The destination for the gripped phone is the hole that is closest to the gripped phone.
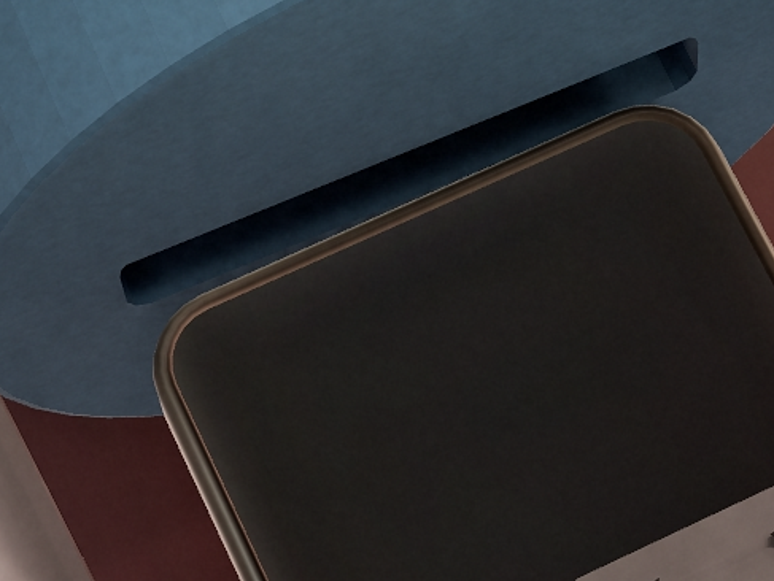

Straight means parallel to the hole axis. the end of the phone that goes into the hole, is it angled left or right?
left
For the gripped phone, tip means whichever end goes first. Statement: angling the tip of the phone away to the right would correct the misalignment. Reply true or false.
true
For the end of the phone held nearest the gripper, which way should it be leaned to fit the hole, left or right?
left
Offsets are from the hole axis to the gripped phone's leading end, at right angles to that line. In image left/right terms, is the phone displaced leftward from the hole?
Yes
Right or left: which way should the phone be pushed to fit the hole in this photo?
It should be pushed to the right.
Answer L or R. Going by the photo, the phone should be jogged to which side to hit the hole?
R
